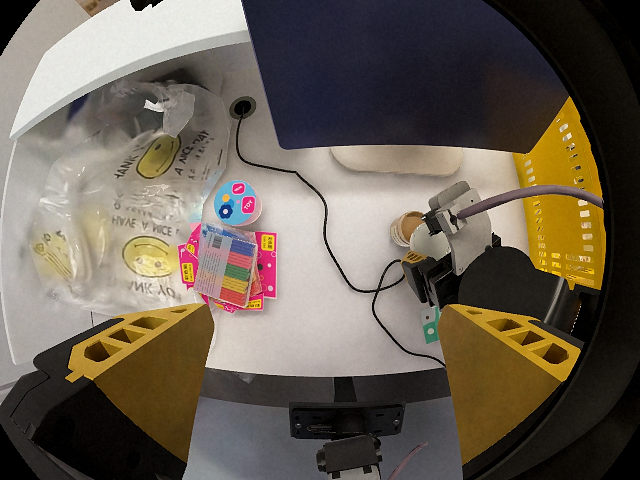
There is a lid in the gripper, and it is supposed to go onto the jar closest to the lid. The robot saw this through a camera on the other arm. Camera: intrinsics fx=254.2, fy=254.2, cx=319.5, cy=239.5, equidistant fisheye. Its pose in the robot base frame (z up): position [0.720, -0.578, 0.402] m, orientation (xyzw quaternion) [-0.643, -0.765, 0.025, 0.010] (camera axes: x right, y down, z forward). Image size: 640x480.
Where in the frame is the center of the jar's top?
[416, 227]
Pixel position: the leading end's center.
[428, 244]
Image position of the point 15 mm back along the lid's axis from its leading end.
[431, 241]
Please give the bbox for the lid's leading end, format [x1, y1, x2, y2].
[409, 225, 447, 264]
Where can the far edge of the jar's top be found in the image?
[431, 225]
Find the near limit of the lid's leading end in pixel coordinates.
[410, 248]
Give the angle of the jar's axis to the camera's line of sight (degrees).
21°
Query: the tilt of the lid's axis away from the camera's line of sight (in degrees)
22°
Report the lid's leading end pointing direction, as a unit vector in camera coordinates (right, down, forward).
[0.14, 0.27, 0.95]
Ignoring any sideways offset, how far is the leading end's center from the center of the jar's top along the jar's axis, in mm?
Unclear from this far: about 16 to 54 mm. A closer look would settle it.
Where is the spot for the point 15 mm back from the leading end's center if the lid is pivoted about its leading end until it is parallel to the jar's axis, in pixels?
[433, 244]
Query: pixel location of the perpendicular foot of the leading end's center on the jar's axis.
[422, 225]
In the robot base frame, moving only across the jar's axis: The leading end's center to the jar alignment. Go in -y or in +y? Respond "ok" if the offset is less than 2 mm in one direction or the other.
-y
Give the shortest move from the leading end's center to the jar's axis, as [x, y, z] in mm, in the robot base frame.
[-22.9, -13.6, 0.0]
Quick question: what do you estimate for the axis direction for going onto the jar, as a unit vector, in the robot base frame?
[0.00, 0.00, -1.00]
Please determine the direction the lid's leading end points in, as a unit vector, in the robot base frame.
[0.19, 0.16, -0.97]
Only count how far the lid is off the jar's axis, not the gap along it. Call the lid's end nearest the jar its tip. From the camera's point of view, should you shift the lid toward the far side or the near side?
The near side
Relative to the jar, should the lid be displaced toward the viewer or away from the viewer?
Toward the viewer
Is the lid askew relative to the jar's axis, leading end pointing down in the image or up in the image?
Down
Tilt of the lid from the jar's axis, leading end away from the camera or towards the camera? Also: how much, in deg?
Away, 5°
